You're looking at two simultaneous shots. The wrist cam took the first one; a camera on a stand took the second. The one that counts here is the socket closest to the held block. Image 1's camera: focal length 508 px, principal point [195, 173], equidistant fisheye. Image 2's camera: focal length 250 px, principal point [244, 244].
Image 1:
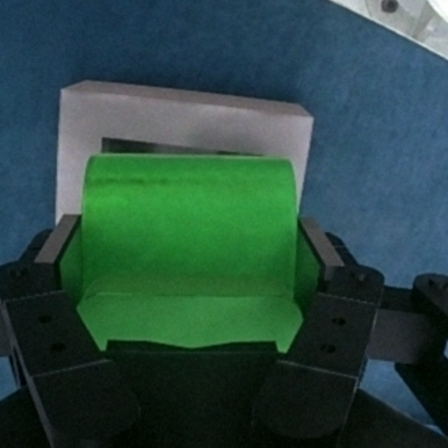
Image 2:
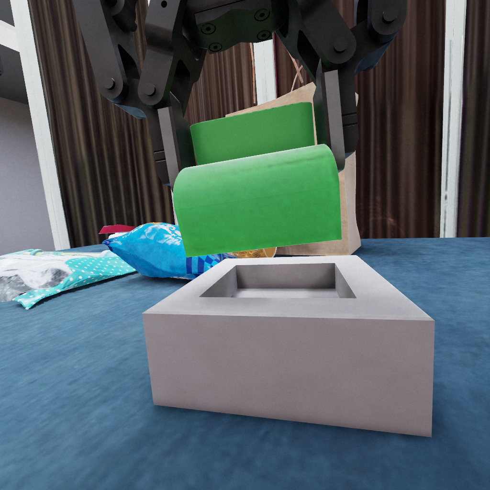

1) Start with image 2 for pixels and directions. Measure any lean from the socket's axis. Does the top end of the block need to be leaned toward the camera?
No
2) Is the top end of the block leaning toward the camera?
Yes
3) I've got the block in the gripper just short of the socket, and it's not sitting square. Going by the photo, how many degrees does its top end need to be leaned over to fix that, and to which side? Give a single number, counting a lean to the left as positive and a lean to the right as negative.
-4.2°
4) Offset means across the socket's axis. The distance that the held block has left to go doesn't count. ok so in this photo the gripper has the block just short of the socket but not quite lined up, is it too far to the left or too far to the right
too far to the left
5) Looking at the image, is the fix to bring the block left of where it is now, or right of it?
The fix is to bring it right.
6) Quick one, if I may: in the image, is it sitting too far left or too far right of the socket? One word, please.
left
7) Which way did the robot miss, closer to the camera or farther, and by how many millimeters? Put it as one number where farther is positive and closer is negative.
-3.2 mm
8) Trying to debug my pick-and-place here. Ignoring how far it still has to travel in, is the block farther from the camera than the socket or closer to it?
Closer
